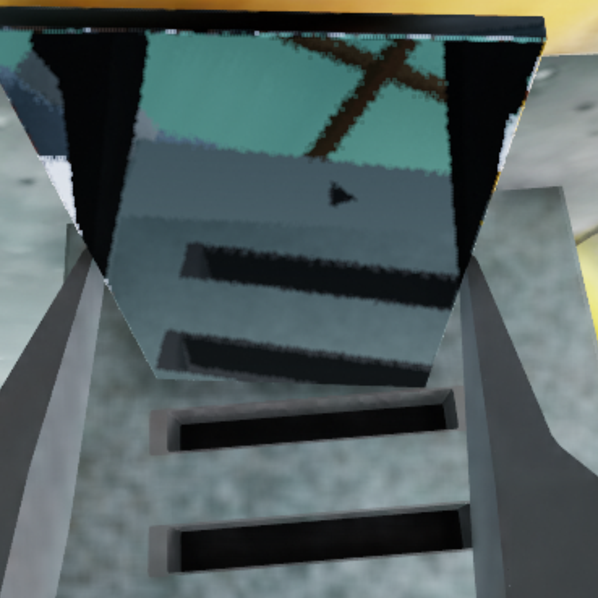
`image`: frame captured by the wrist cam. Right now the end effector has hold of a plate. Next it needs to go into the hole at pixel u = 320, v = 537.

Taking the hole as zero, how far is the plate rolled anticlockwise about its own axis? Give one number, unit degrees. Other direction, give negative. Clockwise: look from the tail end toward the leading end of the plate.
-6
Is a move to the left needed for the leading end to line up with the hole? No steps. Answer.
No
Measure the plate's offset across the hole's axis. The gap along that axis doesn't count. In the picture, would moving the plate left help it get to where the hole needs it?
No
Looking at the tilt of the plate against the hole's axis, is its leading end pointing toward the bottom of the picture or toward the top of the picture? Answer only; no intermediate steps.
Down
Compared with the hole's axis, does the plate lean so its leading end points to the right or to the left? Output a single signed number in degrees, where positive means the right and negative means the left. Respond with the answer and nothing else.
0
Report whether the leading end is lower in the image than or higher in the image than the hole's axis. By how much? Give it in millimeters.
Higher, 27.5 mm
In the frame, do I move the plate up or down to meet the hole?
down
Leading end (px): [290, 376]
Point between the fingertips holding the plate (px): [280, 249]
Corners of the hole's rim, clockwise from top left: [167, 527], [469, 502], [476, 547], [167, 573]
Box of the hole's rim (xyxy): [167, 502, 476, 573]
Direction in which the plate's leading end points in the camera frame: [0.01, 0.55, 0.83]
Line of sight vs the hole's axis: 2°
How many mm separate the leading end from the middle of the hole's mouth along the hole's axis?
Can't tell exactly when looking along the axis: roughly 1 to 20 mm. A side view would help.
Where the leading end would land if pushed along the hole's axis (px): [291, 382]
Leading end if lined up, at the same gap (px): [320, 536]
